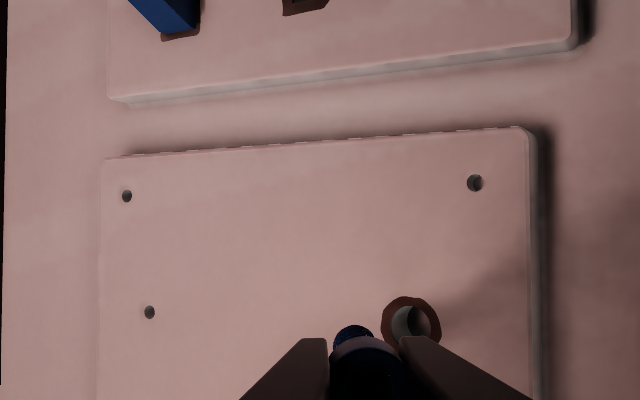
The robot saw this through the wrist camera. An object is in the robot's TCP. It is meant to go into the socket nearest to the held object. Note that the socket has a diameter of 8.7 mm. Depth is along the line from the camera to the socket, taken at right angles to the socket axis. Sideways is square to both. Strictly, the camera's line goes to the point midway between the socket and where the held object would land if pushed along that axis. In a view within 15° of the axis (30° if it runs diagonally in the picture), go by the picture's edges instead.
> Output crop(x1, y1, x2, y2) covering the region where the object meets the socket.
crop(100, 70, 430, 400)
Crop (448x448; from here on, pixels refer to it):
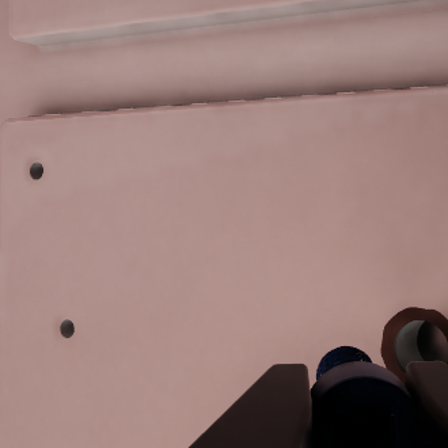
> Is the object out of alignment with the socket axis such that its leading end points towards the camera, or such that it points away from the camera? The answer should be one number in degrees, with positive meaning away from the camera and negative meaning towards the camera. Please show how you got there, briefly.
Leading end at (345, 374)
20 mm back along its center line: (358, 414)
If it were straight, that would be at (272, 399)
The difference has a component of 65.3 px towards the camera
At about 7.53 px/mm, that's 65.3 / 7.53 = 8.7 mm
Its back end leans asin(8.7 / 20) = 26° that way, so its leading end points away from the camera
Final answer: 26
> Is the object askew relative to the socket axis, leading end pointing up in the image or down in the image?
Up
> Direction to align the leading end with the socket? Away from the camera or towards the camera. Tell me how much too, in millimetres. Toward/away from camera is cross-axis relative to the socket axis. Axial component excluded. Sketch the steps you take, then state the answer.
Leading end at (345, 374), socket at (420, 350)
Gap along the axis ≈ 16.0 mm
Pushed straight in, it lands at (390, 359)
Its miss has a component of 31.4 px away from the camera
Scale that way ≈ 6.14 px/mm
Offset = 31.4 / 6.14 = 5.1 mm
Final answer: Towards, 5.1 mm
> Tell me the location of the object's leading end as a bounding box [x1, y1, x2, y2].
[315, 344, 375, 404]
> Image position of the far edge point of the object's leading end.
(318, 387)
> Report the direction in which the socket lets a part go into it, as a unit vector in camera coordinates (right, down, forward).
[0.47, 0.04, 0.88]
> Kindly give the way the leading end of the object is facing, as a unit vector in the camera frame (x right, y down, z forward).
[-0.02, -0.02, 1.00]
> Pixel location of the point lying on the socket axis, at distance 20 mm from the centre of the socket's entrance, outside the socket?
(366, 368)
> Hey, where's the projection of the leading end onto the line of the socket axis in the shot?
(378, 364)
